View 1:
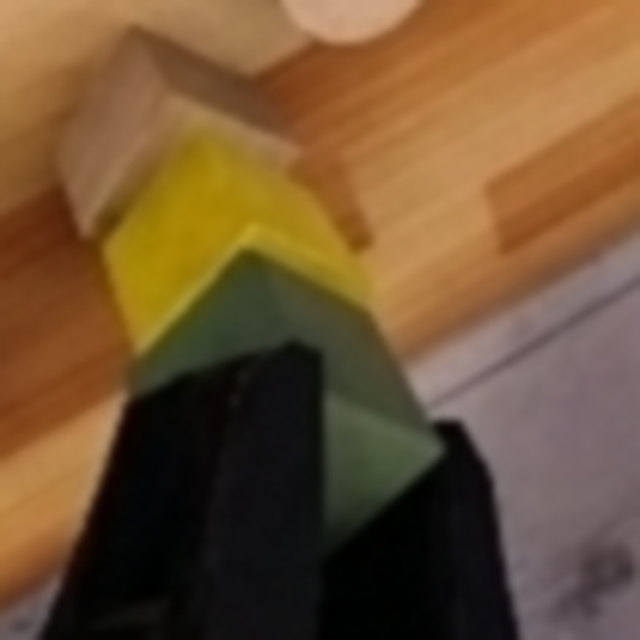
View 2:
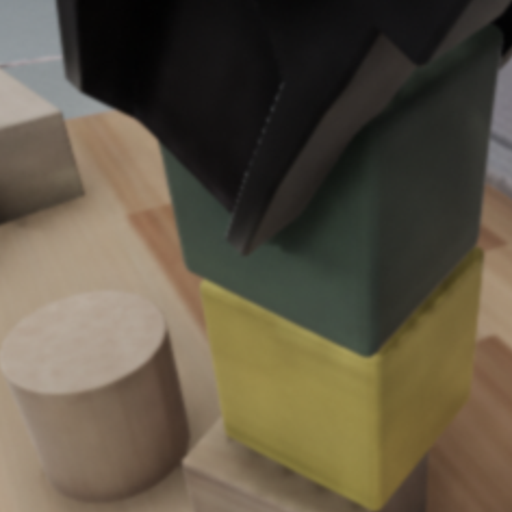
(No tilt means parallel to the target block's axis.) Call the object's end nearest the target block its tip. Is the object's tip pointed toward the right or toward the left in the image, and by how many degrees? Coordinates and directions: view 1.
Toward the right, 5°
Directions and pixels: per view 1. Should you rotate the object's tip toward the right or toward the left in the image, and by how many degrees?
Toward the left, 5°
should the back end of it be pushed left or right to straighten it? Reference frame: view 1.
right
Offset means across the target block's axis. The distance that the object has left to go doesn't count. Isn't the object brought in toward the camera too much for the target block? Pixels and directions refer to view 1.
Yes
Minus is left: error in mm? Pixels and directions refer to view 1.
-2.8 mm
